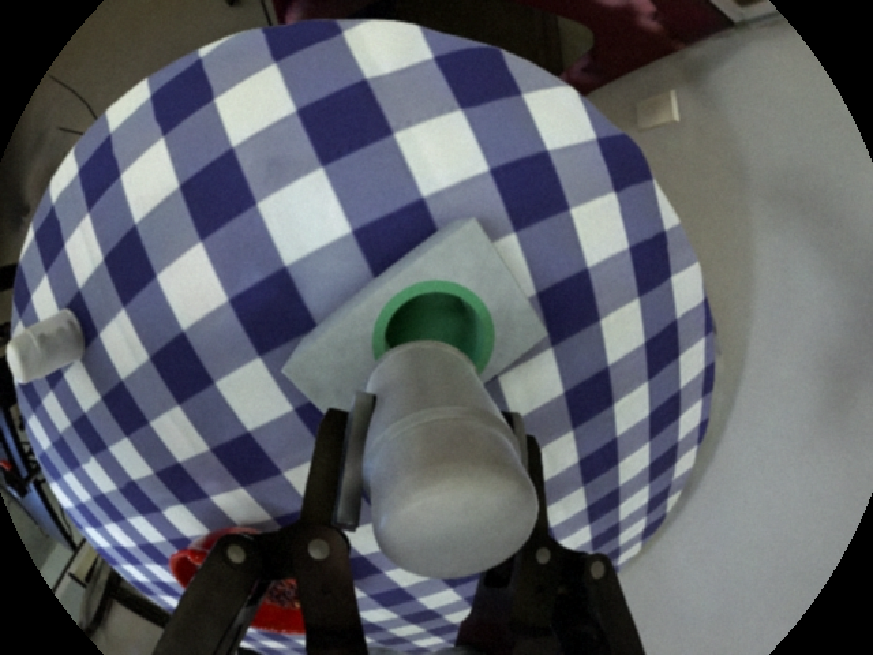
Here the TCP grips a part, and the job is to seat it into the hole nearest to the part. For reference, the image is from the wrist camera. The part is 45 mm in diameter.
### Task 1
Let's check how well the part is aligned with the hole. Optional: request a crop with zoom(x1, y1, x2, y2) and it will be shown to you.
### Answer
zoom(250, 200, 640, 590)
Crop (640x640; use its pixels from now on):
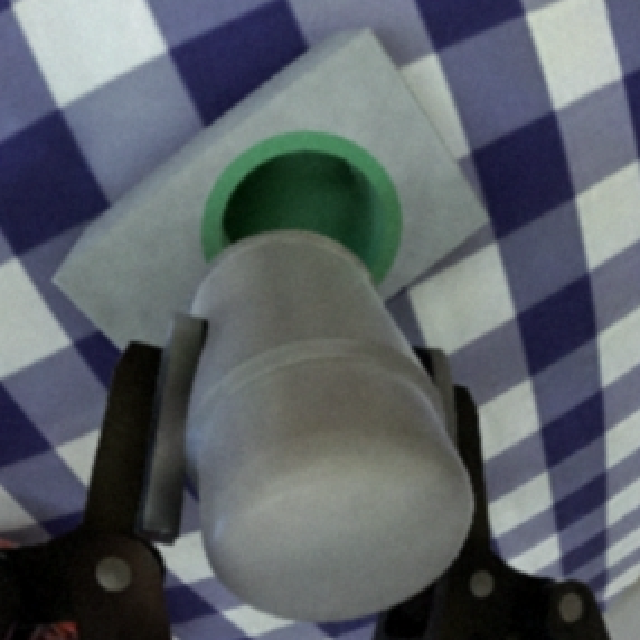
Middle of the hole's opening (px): (304, 233)
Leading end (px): (284, 325)
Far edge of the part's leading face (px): (316, 402)
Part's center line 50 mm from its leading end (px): (322, 464)
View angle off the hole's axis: 21°
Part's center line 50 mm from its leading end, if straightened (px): (330, 485)
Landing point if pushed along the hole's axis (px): (270, 274)
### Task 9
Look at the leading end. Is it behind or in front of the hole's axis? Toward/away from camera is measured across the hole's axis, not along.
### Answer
Behind
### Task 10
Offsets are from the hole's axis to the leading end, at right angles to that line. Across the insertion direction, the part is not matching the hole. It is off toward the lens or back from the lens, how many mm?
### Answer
Back from the lens, 7.7 mm.
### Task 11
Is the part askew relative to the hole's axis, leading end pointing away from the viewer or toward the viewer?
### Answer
Away
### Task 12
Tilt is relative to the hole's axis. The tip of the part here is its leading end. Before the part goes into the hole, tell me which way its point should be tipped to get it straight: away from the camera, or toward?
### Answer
Toward
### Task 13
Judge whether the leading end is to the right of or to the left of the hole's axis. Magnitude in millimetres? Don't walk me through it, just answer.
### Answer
Left, 12.5 mm
